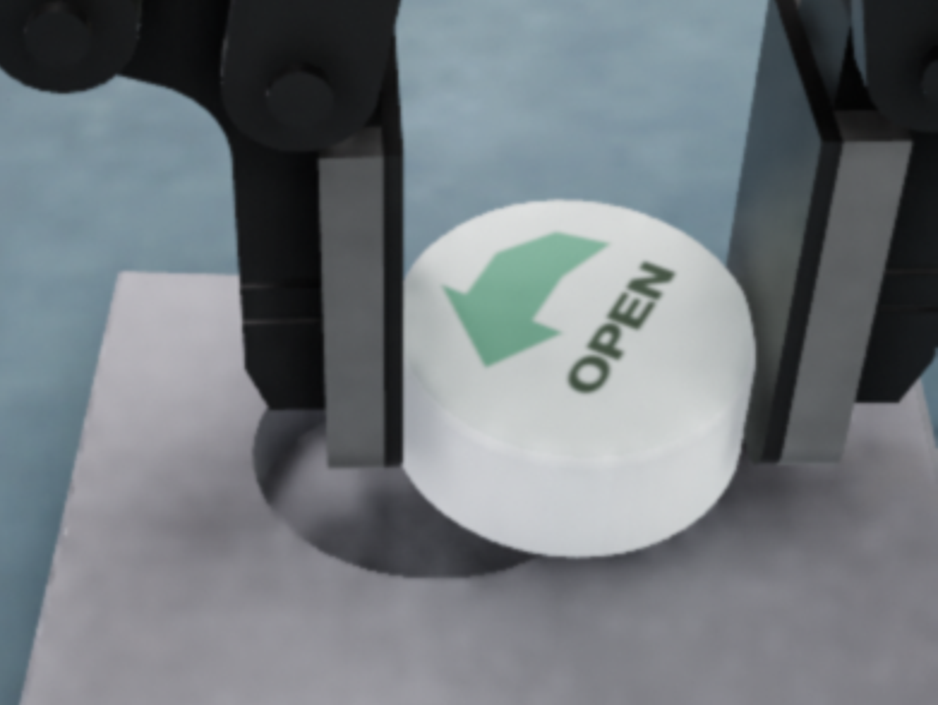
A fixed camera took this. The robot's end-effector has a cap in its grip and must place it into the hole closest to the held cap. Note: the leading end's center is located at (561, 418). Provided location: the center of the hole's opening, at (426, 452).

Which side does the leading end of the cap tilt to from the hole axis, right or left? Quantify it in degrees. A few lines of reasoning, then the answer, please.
Leading end at (561, 418)
10 mm back along its center line: (569, 348)
If it were straight, that would be at (567, 336)
The difference has a component of 1.6 px right
At about 11.41 px/mm, that's 1.6 / 11.41 = 0.1 mm
Its rear end leans asin(0.1 / 10) = 1° that way, so its leading end points left
Answer: Left, 1 degree
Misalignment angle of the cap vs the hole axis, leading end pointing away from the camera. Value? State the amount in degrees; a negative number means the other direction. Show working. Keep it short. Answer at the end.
If it were straight, the cap would be seen about 48° from end-on
It's seen about 40° from end-on
Its rear end leans 48 - 40 = 8° toward the camera, so its leading end points away from the camera
Answer: +8
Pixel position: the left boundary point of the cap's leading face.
(388, 405)
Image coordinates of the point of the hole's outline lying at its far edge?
(435, 340)
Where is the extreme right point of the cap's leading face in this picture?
(741, 430)
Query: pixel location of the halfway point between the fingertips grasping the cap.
(569, 348)
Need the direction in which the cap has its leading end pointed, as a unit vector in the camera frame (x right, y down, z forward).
[0.12, 0.68, 0.72]
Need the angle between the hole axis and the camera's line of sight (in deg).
47 degrees
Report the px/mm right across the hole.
10.7
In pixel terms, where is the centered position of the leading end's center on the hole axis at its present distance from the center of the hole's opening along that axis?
(427, 423)
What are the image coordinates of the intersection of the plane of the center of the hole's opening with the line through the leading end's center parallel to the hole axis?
(559, 446)
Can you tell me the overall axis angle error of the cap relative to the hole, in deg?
9 degrees
